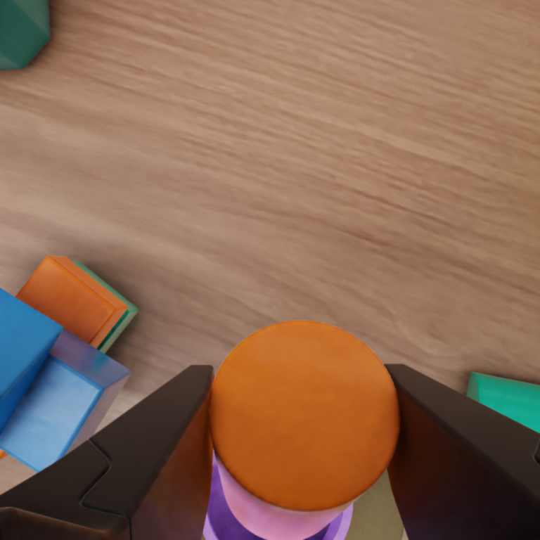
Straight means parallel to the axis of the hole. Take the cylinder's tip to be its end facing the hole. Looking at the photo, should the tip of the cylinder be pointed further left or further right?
It should be pointed further left.
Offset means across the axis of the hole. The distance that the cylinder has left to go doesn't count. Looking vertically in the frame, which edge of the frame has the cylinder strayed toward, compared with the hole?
The top edge
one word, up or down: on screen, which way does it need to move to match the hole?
down
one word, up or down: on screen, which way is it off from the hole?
up
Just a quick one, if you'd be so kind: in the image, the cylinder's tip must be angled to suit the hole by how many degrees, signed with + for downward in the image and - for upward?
-6°
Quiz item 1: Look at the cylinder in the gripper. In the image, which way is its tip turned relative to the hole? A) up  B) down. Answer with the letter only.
B
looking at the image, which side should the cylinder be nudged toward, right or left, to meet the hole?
left
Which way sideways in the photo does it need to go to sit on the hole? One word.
left
